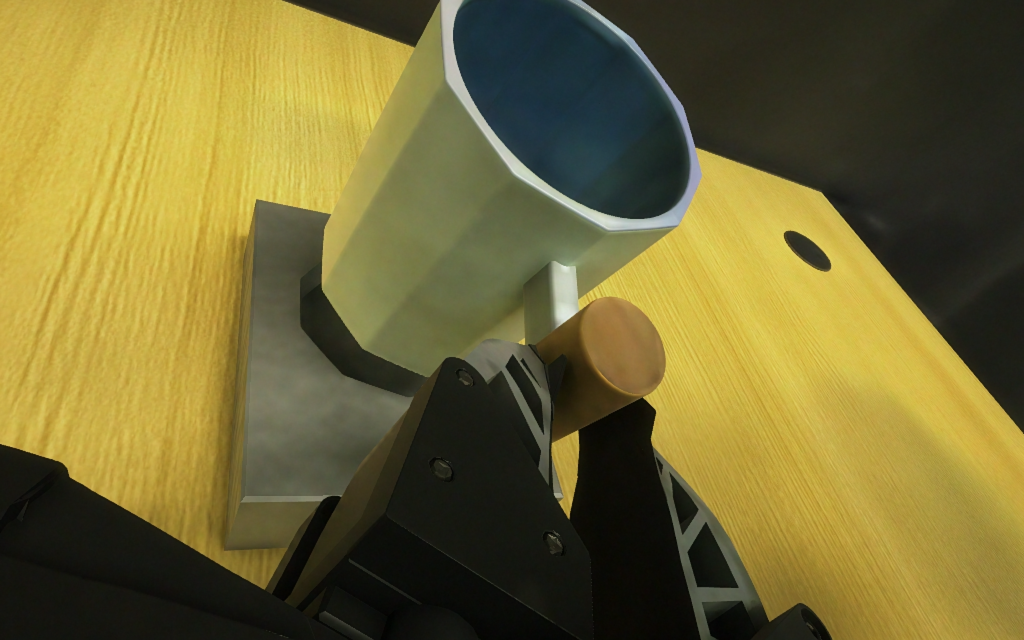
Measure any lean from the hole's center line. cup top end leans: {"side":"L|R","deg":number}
{"side":"R","deg":8.5}
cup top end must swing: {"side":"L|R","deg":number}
{"side":"L","deg":8.5}
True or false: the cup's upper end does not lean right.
false
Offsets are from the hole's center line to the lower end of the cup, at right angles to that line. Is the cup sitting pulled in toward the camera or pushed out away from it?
Pulled in toward the camera, 13 mm.
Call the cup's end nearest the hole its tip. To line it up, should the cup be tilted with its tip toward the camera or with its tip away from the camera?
Tilt it 13.1° with its tip toward the camera.
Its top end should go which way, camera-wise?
Away from the camera.
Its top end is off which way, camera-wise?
Toward the camera.
